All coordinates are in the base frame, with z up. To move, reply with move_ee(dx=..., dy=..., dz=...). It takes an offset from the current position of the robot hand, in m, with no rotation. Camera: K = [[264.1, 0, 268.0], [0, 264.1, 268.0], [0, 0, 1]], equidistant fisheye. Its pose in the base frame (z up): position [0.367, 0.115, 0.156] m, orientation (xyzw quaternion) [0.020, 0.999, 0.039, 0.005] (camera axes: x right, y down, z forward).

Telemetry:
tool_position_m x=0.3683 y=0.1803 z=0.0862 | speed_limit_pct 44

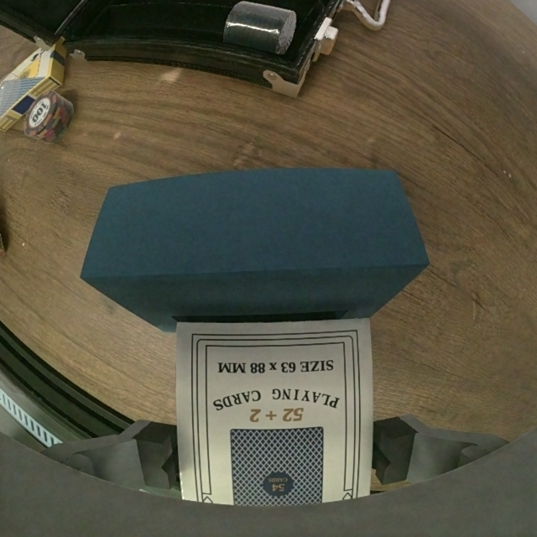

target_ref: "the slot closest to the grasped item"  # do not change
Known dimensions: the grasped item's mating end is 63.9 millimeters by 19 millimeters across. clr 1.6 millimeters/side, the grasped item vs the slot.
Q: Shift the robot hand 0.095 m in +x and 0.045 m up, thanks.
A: move_ee(dx=0.0950, dy=0.0000, dz=0.0450)
